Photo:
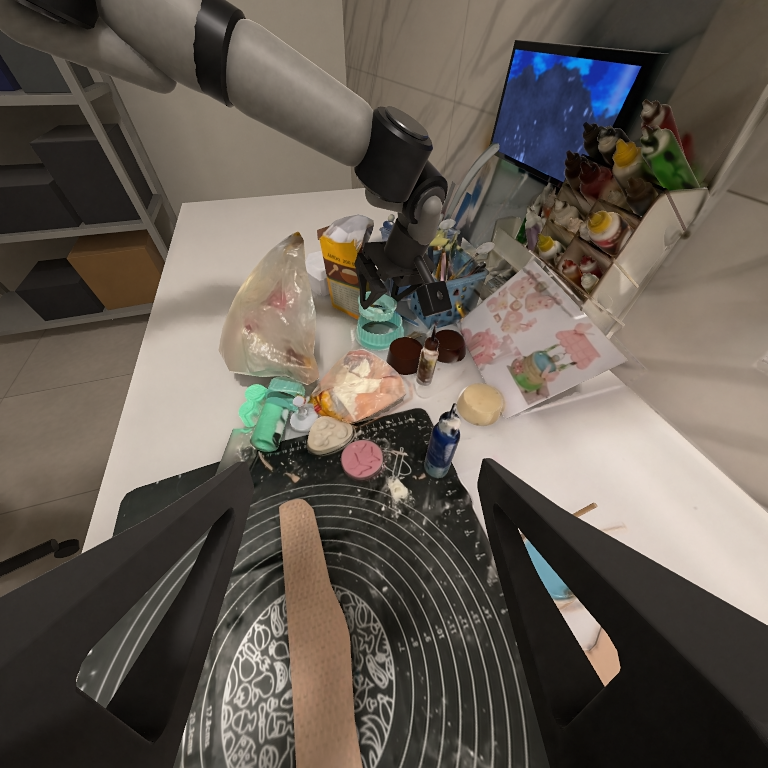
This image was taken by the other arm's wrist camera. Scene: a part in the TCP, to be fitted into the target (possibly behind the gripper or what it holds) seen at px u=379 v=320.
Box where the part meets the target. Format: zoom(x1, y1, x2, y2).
zoom(340, 260, 440, 360)
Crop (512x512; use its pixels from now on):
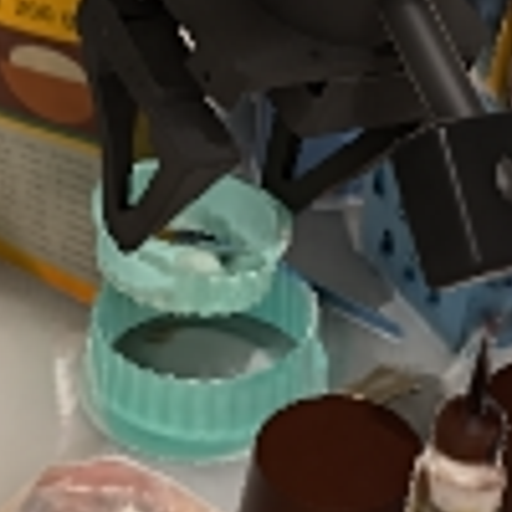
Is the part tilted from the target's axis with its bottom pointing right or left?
left
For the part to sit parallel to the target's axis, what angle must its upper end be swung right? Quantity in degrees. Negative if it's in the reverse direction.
-8
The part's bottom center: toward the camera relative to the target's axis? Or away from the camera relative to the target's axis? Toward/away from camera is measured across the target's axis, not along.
away
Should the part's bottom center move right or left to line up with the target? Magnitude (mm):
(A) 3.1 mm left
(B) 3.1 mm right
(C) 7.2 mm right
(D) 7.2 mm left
C
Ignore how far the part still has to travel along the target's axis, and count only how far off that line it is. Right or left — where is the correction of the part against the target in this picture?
Right
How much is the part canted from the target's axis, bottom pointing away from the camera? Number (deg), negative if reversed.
-7
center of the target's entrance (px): (204, 308)
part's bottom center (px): (184, 269)
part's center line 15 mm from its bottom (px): (190, 230)
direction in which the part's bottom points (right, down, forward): [-0.16, 0.74, 0.66]
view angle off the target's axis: 53 degrees
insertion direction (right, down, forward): [-0.02, 0.65, 0.76]
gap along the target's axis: 9.3 mm
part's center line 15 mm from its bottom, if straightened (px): (184, 233)
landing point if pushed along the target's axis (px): (184, 291)
